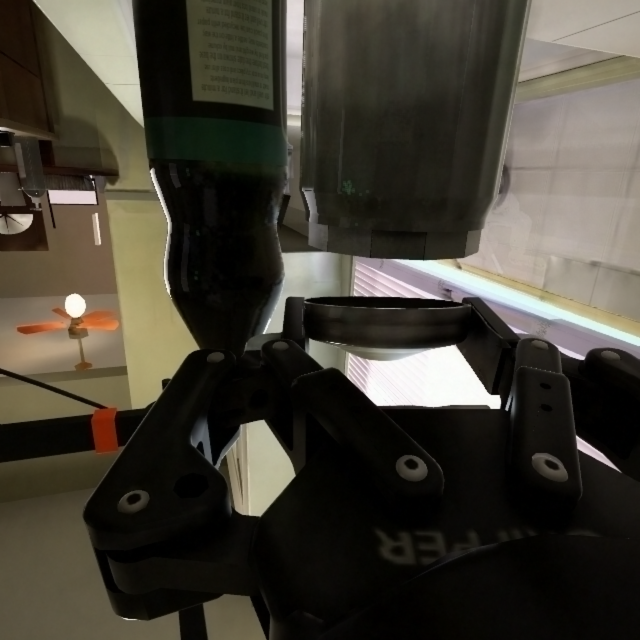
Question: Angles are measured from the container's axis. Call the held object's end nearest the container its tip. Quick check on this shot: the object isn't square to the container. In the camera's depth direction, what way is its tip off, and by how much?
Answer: Away from the camera, 12°
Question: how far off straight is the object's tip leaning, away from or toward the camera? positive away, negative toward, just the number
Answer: +12°
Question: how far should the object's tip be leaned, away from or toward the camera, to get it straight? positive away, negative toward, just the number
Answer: -12°
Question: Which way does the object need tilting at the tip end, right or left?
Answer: Right
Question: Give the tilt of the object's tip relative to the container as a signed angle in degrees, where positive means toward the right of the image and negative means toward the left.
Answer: -3°
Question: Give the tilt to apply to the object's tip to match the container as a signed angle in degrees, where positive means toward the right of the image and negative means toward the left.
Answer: +3°
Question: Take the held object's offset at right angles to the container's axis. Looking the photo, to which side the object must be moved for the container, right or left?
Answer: Right
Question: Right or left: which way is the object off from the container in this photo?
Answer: It's off to the left.
